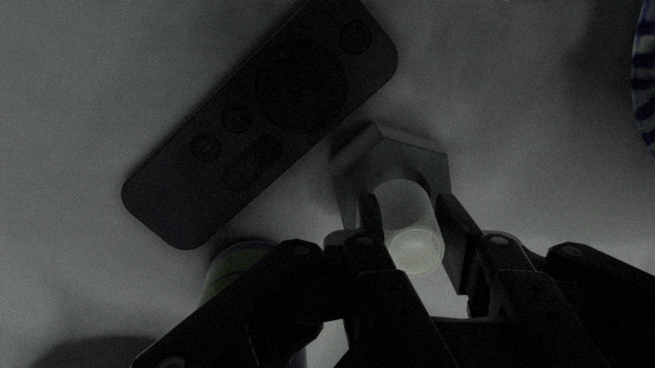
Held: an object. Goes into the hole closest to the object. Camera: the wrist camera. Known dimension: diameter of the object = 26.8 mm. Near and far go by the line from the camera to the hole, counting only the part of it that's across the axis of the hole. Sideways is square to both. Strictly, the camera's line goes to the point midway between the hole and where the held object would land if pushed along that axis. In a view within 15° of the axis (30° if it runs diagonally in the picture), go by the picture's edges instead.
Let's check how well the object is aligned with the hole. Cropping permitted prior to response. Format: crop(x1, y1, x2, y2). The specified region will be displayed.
crop(330, 170, 460, 300)
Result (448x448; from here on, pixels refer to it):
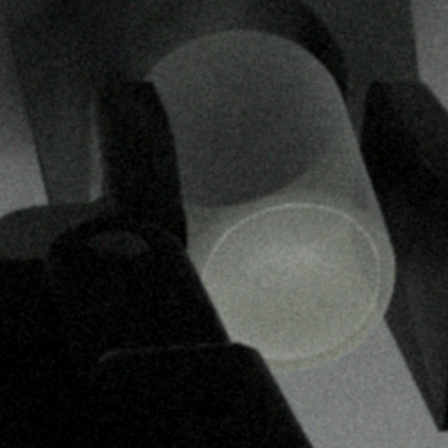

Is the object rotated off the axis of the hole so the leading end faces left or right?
Right

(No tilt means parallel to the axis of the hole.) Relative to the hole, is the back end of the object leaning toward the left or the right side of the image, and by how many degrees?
Toward the left side, 3 degrees

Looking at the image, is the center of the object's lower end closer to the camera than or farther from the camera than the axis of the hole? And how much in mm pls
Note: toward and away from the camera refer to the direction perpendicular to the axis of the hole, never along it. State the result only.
Farther, 2.0 mm

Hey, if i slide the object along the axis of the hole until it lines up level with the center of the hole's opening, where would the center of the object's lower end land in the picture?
(226, 113)

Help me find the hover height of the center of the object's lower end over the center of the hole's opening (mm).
4.7 mm

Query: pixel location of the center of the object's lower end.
(234, 130)

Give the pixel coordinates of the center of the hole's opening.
(225, 98)
